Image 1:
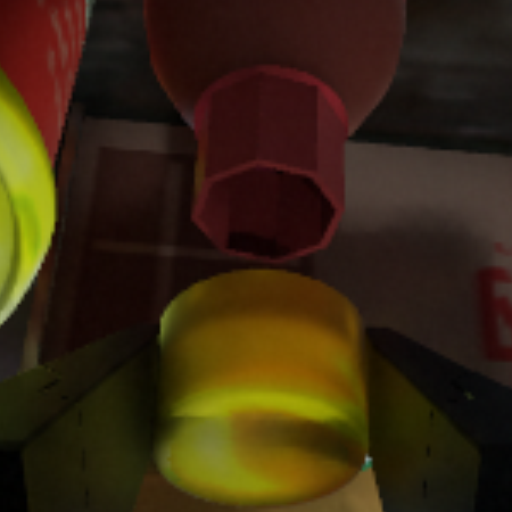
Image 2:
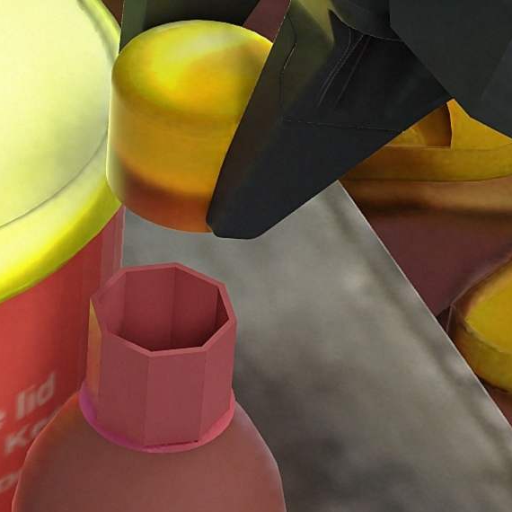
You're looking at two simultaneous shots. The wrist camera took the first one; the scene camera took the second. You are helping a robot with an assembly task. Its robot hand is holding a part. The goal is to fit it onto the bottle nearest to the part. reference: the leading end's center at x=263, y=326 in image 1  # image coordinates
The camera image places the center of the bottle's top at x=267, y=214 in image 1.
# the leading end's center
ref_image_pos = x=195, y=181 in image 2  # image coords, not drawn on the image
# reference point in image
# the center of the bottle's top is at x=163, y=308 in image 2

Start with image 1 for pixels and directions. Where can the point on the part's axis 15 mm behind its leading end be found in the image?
x=261, y=400
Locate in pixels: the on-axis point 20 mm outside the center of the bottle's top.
x=264, y=297
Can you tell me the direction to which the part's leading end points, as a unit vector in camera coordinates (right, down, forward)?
[-0.02, -0.80, 0.60]
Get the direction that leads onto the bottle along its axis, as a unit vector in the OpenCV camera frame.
[-0.01, -0.80, 0.60]
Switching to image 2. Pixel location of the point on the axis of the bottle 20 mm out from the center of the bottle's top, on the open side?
x=168, y=229
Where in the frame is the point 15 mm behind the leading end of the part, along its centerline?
x=200, y=119
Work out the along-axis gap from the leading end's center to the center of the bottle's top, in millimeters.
30.1
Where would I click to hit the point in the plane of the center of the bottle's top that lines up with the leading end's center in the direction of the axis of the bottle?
x=186, y=302
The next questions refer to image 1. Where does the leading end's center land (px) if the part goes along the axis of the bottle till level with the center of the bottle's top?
x=268, y=195
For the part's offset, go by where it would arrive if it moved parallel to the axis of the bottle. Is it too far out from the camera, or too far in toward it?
Too far in toward the camera, 5.0 mm.
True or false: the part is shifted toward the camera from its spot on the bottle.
True
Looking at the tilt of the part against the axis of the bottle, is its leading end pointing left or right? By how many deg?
1 degree left
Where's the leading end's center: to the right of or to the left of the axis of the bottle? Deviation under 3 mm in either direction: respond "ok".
ok
